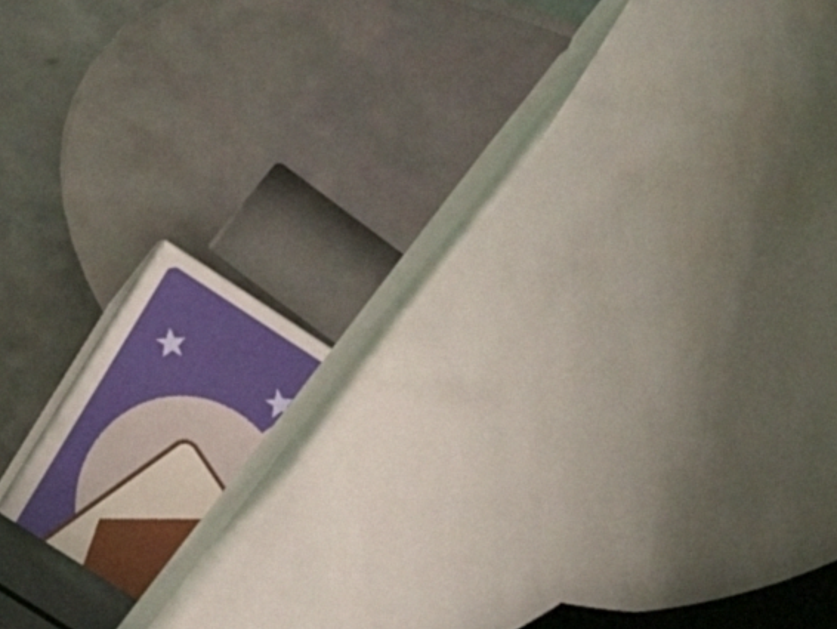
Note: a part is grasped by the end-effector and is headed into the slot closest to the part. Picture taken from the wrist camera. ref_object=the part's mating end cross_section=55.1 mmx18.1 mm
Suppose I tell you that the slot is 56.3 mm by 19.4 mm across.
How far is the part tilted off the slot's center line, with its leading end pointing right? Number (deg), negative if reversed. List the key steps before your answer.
Leading end at (358, 412)
10 mm back along its center line: (318, 489)
If it were straight, that would be at (313, 484)
The difference has a component of 7.0 px right
At about 10.04 px/mm, that's 7.0 / 10.04 = 0.7 mm
Its rear end leans asin(0.7 / 10) = 4° that way, so its leading end points left
So: -4

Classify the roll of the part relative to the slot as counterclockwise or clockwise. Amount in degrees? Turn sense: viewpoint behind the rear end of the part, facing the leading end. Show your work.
Across its leading end, its midline runs from (136, 267) to (576, 555)
Matched to the slot, that would run from (136, 267) to (577, 555)
So it's rolled about 0°
So: 0°

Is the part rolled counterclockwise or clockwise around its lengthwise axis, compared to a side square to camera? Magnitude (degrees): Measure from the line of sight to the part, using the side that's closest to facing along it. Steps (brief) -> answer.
Across its leading end, its midline runs from (136, 267) to (576, 555)
Square to the camera, that would run from (124, 294) to (604, 536)
So it's rolled about 13° clockwise
So: 13° clockwise

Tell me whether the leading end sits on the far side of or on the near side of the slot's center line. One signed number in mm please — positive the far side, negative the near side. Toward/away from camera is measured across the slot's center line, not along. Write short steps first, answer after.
Leading end at (358, 412), slot at (469, 377)
Gap along the axis ≈ 3.3 mm
Pushed straight in, it lands at (372, 389)
Its miss has a component of 59.1 px to the far side
Scale that way ≈ 5.32 px/mm
Offset = 59.1 / 5.32 = 11.1 mm
So: 11.1

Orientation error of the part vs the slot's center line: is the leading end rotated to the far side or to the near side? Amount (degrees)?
2° to the near side

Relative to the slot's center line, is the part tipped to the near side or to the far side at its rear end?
Far side

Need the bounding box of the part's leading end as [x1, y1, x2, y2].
[111, 231, 625, 574]

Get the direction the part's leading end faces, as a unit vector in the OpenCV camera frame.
[0.47, -0.75, 0.46]

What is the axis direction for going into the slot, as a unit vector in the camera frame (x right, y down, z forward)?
[0.52, -0.70, 0.48]

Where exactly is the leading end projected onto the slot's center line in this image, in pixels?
(455, 402)
